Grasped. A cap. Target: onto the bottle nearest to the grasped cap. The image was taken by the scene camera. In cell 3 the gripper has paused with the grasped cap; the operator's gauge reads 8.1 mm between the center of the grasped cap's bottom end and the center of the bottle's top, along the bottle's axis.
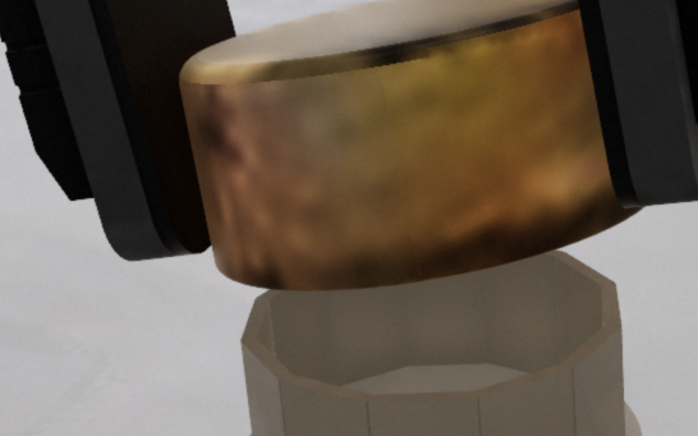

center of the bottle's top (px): [432, 311]
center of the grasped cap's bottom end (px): [437, 219]
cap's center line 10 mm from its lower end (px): [417, 112]
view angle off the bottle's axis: 65 deg
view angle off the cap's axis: 77 deg
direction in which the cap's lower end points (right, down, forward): [0.18, 0.96, 0.21]
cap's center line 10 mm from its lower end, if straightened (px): [429, 114]
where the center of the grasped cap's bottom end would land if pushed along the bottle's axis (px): [443, 300]

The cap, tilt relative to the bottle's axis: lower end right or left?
right

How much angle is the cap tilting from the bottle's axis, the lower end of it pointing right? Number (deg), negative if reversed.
6

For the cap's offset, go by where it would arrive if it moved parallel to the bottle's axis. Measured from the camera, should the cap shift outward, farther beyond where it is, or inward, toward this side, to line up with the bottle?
Inward

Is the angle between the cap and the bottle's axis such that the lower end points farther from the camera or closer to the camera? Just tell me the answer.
closer
